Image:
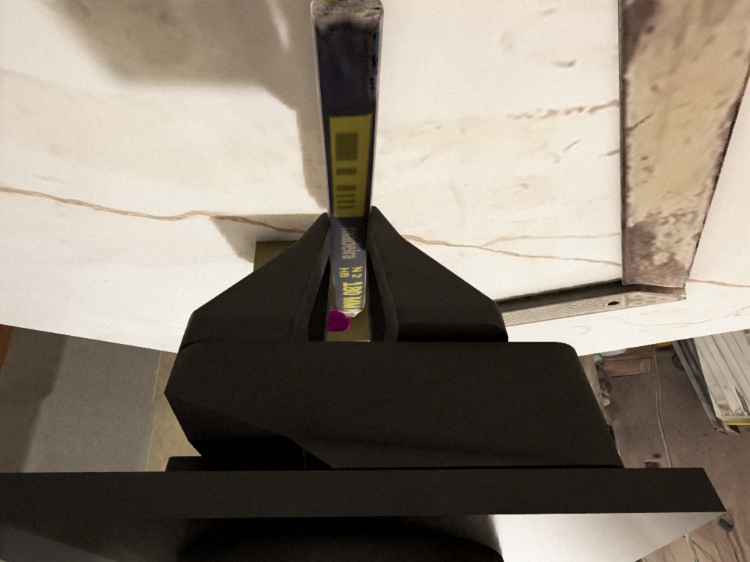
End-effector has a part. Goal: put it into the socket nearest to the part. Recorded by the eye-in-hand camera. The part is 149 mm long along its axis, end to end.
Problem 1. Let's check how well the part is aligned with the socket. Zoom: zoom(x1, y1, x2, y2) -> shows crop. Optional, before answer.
zoom(290, 250, 420, 380)
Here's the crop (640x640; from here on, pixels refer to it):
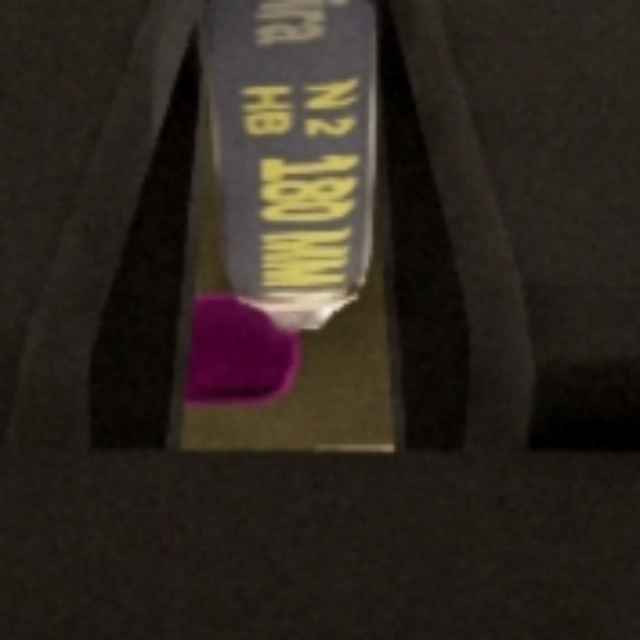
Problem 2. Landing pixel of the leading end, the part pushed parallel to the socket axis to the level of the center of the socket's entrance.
(306, 348)
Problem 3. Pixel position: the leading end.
(299, 323)
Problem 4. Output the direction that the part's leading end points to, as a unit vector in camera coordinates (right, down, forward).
[-0.05, 0.45, 0.89]
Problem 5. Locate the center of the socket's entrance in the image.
(212, 349)
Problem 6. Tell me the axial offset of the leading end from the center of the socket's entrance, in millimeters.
8 mm
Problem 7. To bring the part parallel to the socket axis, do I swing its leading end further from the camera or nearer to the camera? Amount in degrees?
Further, 2°
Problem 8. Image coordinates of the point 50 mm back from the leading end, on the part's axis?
(297, 79)
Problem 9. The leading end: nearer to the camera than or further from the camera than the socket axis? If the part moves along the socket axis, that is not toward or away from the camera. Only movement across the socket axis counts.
Nearer
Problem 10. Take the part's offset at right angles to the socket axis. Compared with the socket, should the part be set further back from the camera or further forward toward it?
Further back
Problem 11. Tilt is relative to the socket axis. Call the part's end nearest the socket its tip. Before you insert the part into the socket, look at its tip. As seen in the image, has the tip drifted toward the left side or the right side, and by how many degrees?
The left side, 6 degrees
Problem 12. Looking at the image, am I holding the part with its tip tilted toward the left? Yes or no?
Yes
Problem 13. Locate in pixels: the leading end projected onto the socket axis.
(202, 324)
